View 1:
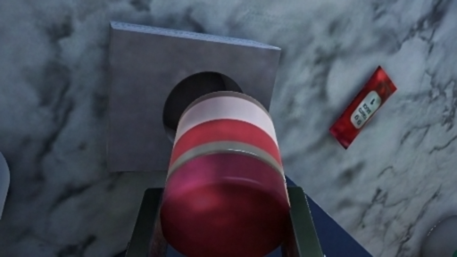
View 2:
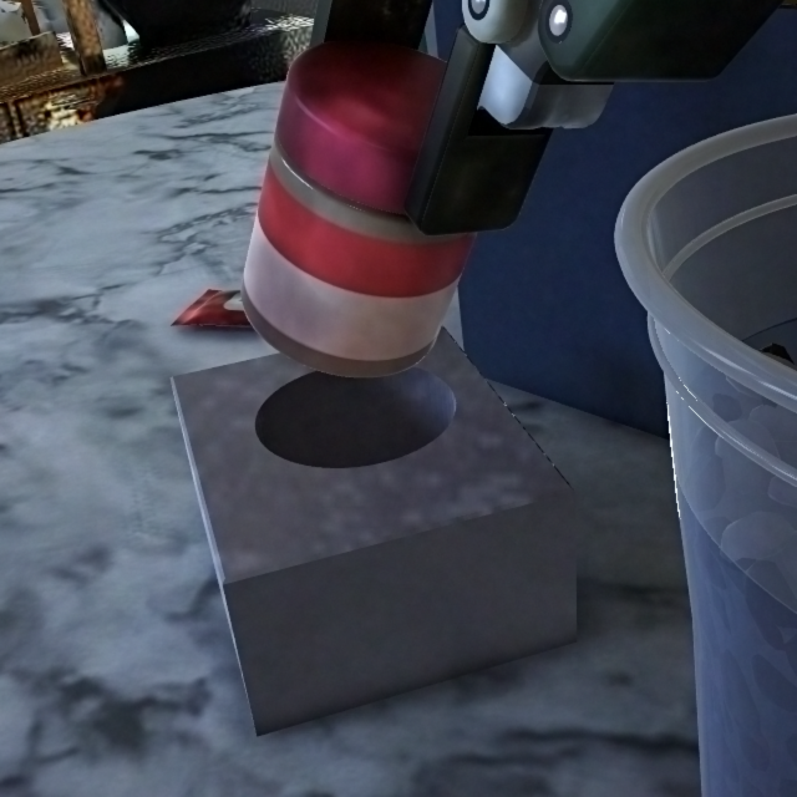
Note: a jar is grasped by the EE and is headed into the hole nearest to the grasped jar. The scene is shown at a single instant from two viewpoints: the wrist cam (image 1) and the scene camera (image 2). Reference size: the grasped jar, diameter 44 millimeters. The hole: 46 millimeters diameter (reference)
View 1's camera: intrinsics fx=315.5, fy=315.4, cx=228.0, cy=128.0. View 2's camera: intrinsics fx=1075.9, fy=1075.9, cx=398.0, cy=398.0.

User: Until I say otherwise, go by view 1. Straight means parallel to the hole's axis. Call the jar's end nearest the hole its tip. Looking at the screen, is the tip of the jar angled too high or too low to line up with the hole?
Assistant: Too high

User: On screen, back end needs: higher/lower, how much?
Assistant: Higher, 13°

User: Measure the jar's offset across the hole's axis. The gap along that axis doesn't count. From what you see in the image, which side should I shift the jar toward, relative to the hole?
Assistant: The left

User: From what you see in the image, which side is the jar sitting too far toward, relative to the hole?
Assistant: The right

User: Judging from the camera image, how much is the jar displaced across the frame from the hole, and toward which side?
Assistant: 2 mm toward the right

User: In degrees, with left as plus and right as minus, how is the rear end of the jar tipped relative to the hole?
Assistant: +19°

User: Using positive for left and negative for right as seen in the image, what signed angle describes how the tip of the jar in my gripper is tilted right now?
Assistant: -19°
